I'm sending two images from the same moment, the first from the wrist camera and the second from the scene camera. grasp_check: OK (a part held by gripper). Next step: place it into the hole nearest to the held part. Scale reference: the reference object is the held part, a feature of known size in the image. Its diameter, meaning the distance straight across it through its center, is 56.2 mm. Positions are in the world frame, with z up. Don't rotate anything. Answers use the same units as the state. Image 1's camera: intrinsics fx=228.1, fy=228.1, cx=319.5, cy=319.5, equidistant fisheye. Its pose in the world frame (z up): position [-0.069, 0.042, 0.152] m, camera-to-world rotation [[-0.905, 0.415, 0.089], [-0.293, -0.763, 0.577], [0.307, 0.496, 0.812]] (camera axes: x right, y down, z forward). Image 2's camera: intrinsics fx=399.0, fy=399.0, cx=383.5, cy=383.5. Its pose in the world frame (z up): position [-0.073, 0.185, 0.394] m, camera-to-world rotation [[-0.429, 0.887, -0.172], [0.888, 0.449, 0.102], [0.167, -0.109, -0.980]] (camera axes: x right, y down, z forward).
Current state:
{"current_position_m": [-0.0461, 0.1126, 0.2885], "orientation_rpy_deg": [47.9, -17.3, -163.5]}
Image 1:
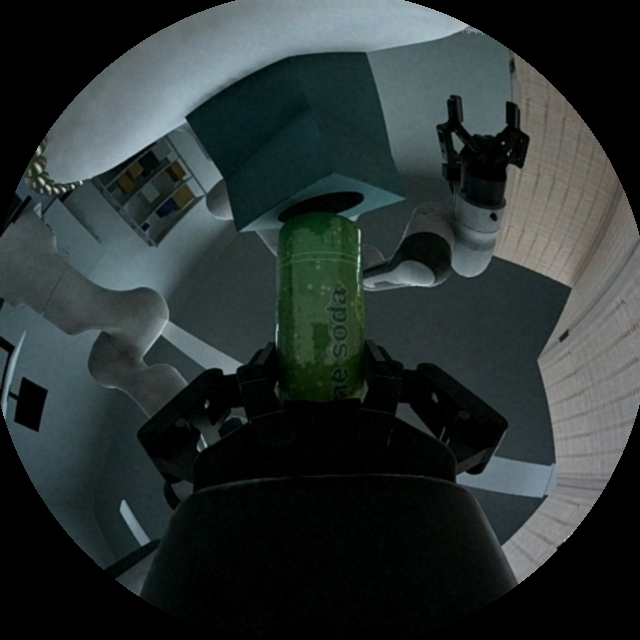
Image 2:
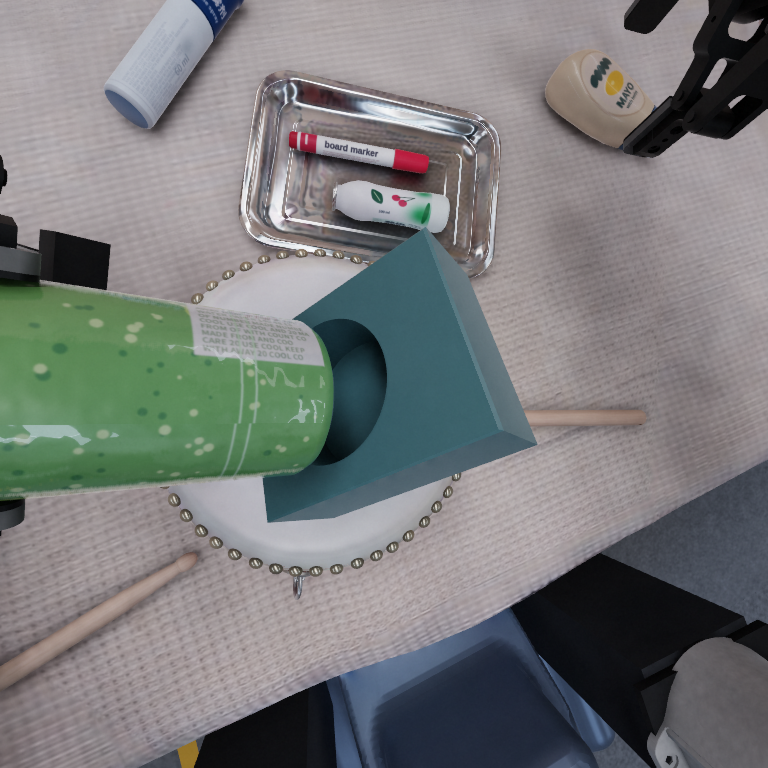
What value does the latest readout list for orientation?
[47.9, -17.3, -163.5]
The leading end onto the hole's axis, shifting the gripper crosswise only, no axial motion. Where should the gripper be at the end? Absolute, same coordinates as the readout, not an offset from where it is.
[-0.0510, 0.1092, 0.2865]
